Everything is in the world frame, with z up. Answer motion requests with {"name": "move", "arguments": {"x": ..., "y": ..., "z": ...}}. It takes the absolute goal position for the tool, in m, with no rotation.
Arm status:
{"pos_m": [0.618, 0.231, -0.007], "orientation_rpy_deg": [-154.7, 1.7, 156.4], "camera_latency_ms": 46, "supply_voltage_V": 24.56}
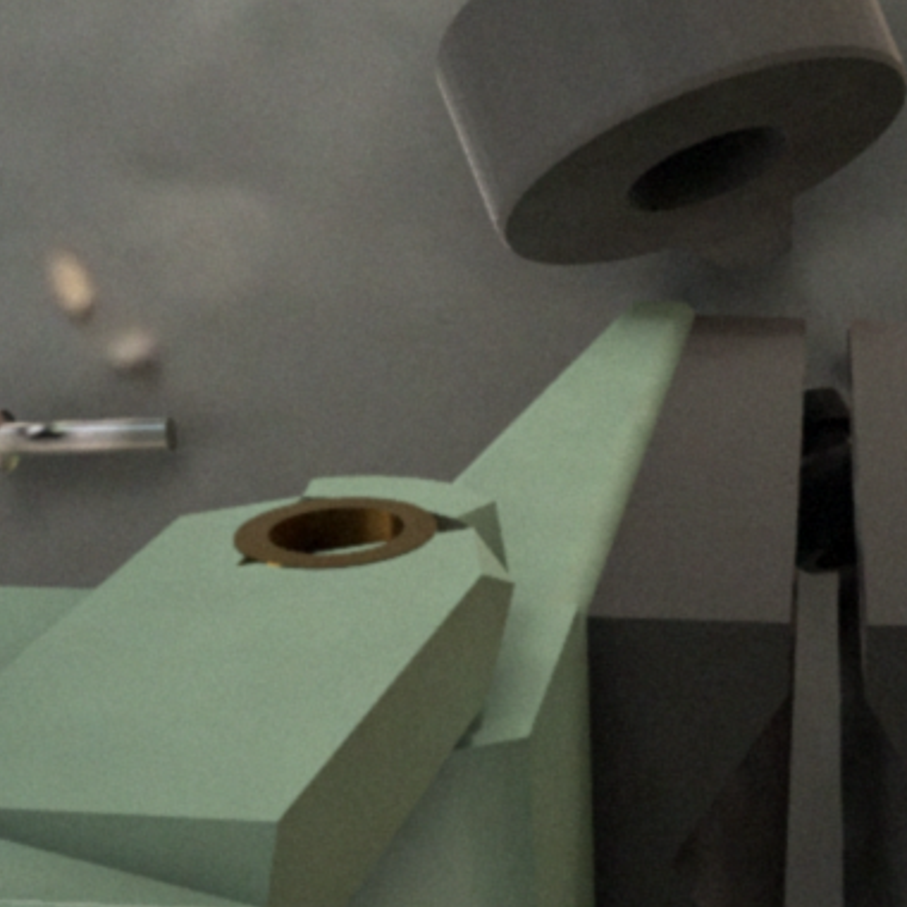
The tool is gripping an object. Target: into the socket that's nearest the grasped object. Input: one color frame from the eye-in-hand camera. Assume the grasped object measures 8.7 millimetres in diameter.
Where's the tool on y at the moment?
0.231 m
